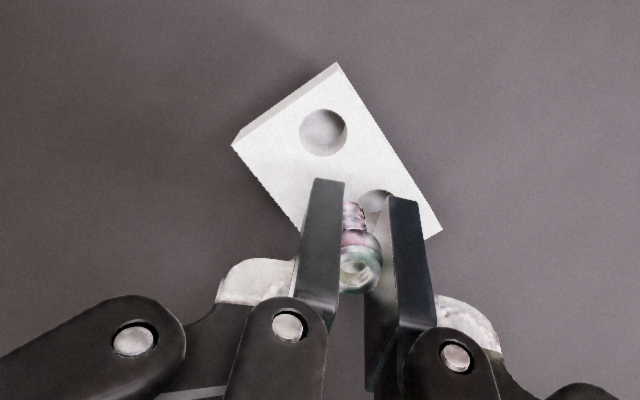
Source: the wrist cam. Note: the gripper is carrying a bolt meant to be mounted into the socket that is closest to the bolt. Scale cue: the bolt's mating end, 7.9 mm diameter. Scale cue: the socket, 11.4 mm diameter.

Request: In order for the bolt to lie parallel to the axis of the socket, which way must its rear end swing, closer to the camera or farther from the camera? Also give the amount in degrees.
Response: Closer, 5 degrees
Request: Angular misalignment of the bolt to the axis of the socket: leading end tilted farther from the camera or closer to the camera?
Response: Closer
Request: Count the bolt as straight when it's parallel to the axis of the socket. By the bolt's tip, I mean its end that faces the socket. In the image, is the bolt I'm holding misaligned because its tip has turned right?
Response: Yes
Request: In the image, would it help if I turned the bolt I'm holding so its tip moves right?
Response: No
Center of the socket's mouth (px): [377, 210]
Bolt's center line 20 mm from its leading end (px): [353, 263]
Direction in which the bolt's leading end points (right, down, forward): [0.01, -0.48, 0.88]
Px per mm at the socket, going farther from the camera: 3.5
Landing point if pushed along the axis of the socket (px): [348, 213]
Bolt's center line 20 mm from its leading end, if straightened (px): [354, 256]
